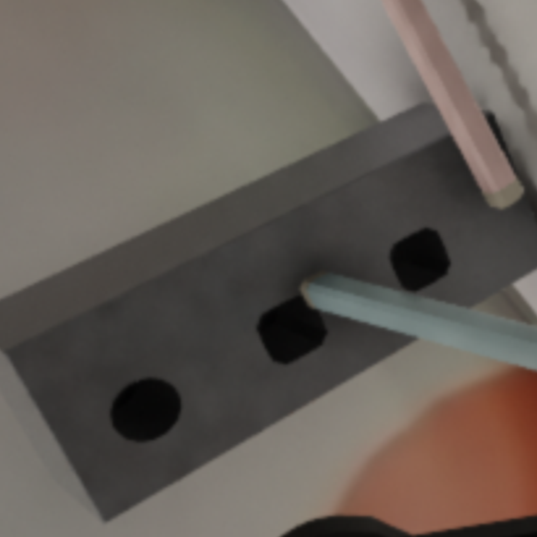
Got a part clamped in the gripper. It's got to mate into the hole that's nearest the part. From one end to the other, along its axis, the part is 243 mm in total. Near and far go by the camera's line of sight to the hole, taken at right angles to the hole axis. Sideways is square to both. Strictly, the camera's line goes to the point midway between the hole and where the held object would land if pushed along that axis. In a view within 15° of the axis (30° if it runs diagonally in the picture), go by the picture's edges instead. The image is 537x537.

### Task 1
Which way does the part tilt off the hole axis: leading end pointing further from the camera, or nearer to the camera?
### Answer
Further
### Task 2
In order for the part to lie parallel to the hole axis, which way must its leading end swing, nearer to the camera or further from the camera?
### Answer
Nearer
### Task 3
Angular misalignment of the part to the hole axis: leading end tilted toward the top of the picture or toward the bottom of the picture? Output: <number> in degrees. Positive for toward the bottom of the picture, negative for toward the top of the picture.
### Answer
1.8
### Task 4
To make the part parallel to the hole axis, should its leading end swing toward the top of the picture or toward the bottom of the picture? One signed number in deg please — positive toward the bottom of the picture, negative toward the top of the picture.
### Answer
-1.8
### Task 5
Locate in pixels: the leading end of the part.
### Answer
[317, 289]
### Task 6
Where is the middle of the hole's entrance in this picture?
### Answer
[292, 330]
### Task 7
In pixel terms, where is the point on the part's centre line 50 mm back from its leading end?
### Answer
[419, 316]
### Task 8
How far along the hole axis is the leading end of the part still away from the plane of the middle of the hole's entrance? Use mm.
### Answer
1 mm
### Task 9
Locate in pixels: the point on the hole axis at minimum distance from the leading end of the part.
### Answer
[294, 330]
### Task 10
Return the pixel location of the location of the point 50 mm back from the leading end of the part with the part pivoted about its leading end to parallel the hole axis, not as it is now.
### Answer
[430, 330]
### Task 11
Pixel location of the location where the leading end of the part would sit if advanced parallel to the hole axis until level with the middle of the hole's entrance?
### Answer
[315, 288]
